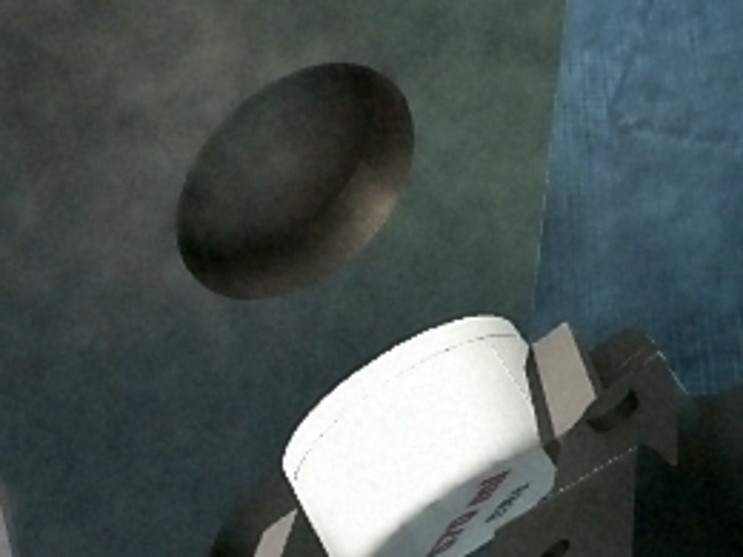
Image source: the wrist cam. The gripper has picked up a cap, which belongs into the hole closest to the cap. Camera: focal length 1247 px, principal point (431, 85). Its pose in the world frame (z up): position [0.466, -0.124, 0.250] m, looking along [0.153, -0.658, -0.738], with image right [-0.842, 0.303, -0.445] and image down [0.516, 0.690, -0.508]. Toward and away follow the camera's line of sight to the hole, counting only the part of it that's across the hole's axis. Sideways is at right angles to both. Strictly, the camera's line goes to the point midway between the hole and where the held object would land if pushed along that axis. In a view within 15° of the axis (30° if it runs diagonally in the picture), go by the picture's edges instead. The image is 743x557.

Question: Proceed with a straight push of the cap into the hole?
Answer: Not yet. Tilt the cap's tail end 10° right and 13° closer to the camera, pivoting on its leading end. Move the cap 9.1 mm right and 8.7 mm closer to the camera. Then push it straight in.
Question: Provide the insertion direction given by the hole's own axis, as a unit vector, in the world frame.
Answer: [0.35, -0.94, 0.00]
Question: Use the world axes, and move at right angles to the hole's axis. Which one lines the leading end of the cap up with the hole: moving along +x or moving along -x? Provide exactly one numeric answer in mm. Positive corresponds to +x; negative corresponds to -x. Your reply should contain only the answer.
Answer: -9.2
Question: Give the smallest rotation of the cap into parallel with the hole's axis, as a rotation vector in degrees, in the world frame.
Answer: [11, 4, 11]
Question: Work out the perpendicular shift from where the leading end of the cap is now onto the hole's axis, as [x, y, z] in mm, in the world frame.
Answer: [-9.2, -3.4, 7.8]
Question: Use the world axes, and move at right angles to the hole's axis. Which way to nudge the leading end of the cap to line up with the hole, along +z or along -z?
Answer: +z
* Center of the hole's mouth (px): (301, 185)
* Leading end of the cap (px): (400, 397)
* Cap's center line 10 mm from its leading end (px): (442, 466)
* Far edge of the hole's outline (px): (359, 251)
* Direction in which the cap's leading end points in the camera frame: [-0.51, -0.69, 0.51]
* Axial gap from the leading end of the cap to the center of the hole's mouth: 29.1 mm
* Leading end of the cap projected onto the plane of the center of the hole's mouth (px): (281, 263)
